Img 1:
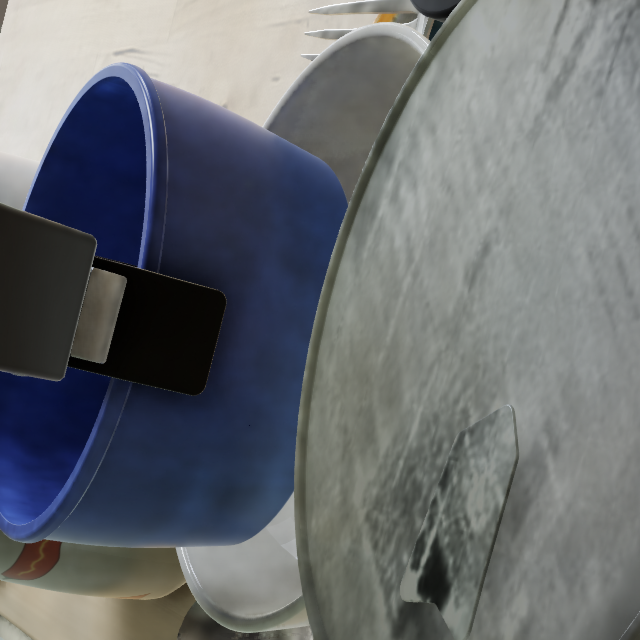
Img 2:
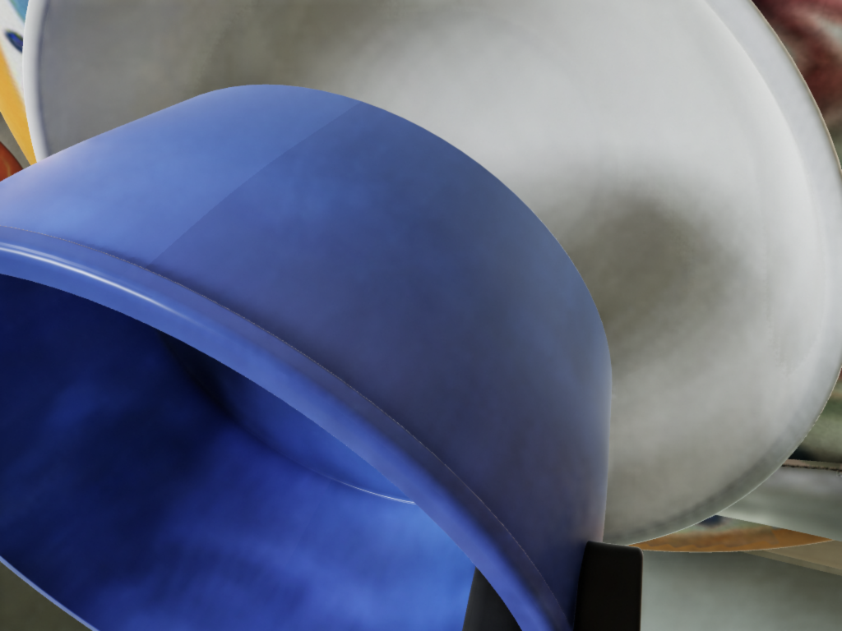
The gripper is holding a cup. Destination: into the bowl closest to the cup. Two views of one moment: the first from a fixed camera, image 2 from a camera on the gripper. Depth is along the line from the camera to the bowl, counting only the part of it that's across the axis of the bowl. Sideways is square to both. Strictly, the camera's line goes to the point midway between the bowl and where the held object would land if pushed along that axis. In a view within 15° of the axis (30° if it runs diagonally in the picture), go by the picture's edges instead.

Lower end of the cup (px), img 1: (263, 349)
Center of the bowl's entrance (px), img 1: (300, 320)
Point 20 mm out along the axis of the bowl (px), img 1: (222, 300)
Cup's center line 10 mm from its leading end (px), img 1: (224, 340)
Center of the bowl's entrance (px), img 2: (383, 278)
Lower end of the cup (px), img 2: (348, 328)
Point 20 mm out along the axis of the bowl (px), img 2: (329, 356)
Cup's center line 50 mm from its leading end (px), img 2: (186, 568)
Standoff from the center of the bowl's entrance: 4.9 mm
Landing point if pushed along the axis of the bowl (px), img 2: (361, 311)
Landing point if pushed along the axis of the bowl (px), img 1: (281, 353)
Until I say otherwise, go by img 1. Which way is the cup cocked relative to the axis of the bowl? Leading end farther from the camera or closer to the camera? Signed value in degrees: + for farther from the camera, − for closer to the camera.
0
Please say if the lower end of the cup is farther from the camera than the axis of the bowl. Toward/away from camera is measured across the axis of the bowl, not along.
Yes
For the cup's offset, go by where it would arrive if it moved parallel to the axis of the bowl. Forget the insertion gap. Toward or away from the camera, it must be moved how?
Toward the camera
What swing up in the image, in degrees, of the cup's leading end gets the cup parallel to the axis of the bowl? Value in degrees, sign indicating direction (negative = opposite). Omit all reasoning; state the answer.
-1
